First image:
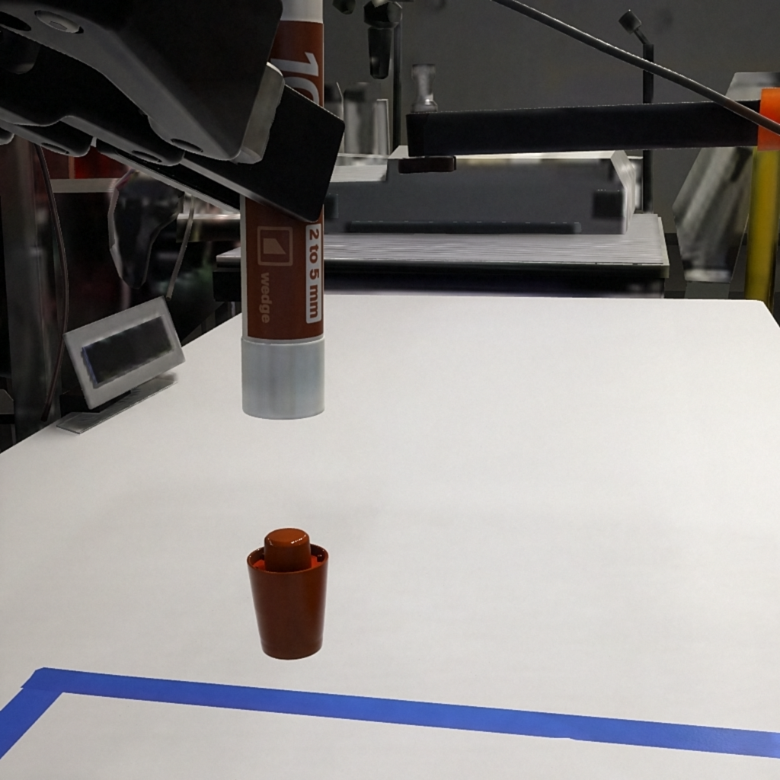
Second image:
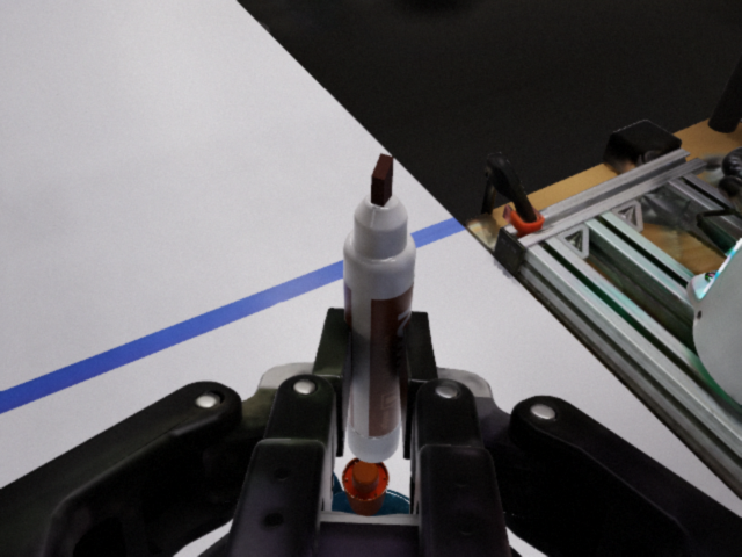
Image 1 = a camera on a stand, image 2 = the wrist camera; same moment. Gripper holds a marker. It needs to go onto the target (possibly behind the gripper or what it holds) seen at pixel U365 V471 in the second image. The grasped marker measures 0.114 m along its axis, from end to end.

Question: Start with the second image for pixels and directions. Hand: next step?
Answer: Shift the marker 3.1 mm left and 2.1 mm to the far side. Then slide it straight on.

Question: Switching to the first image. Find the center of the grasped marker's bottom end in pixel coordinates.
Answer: (283, 409)

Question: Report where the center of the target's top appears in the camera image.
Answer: (286, 534)

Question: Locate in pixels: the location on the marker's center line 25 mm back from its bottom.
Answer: (282, 297)

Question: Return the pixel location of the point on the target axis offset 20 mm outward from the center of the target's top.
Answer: (282, 451)

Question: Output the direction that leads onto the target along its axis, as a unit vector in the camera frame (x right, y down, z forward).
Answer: [0.02, 0.97, 0.25]

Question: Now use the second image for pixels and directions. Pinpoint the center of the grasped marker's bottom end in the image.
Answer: (373, 439)

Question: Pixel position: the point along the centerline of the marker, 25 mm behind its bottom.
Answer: (374, 399)

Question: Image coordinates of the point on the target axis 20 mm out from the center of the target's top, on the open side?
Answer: (364, 447)

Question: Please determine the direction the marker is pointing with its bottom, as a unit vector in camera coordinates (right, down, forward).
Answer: [-0.01, 0.70, 0.71]

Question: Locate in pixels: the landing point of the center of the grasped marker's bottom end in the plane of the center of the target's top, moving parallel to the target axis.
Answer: (373, 476)

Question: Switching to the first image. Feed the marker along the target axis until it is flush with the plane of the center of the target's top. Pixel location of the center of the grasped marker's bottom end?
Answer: (289, 540)
